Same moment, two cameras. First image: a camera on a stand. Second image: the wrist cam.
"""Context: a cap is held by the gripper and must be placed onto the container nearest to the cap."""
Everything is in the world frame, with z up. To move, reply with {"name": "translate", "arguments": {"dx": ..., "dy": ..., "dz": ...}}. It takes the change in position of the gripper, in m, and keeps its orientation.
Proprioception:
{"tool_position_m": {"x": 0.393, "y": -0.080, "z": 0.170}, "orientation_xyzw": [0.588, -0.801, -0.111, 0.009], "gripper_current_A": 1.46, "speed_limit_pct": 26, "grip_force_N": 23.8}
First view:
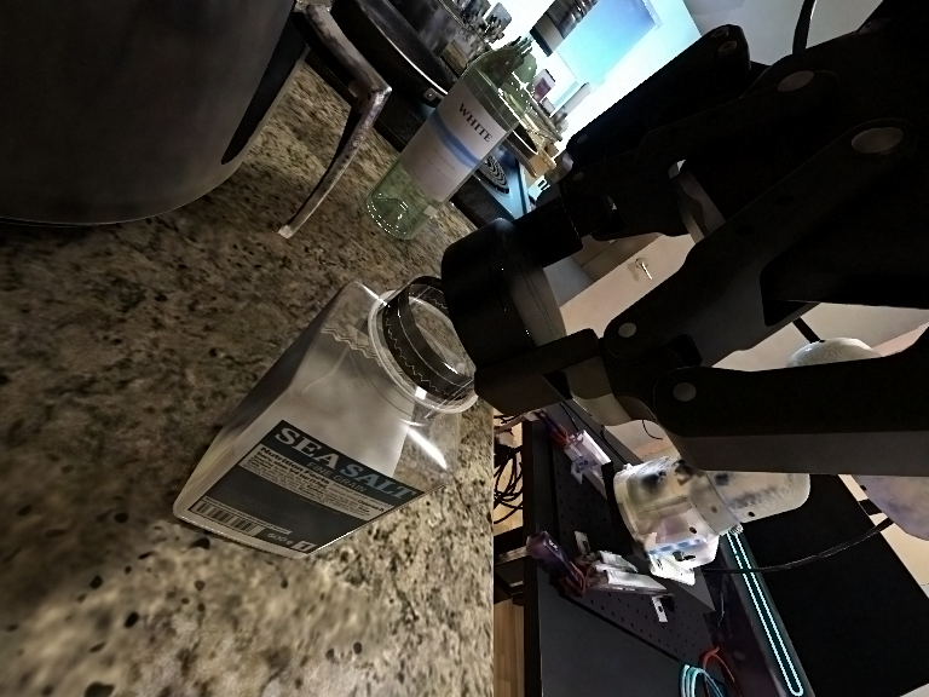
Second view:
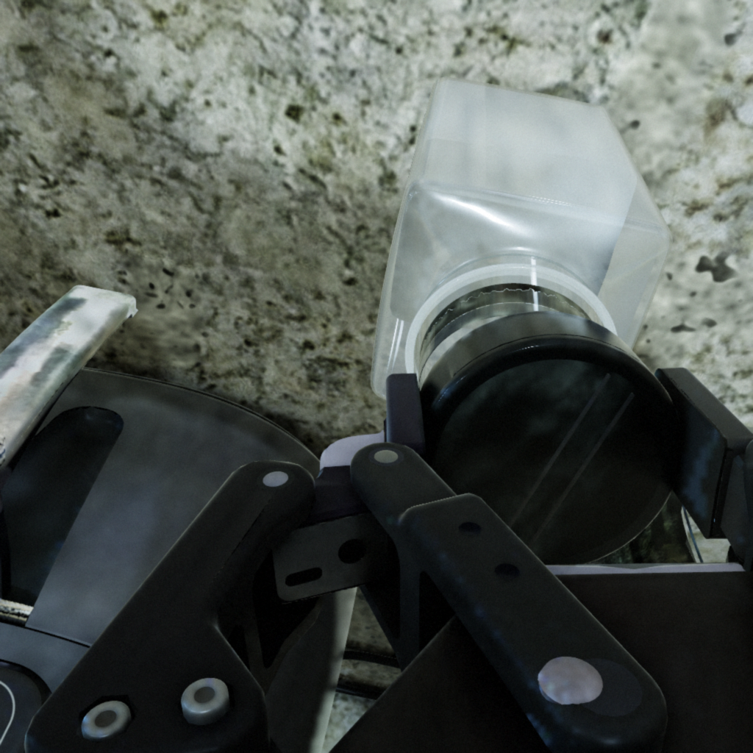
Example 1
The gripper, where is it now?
{"x": 0.393, "y": -0.080, "z": 0.170}

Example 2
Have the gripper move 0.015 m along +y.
{"name": "translate", "arguments": {"dx": 0.000, "dy": 0.015, "dz": 0.000}}
